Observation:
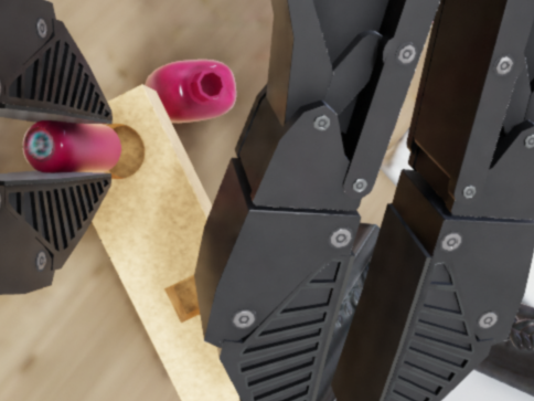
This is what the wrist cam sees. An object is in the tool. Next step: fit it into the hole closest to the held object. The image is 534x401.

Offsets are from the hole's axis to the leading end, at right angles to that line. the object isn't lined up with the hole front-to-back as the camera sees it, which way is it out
back, away from the camera

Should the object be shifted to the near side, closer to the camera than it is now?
Yes

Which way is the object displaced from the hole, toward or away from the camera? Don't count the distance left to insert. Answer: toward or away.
away

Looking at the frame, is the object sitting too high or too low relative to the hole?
Too high

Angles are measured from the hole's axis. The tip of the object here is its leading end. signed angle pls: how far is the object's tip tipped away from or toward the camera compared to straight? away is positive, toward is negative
-13°
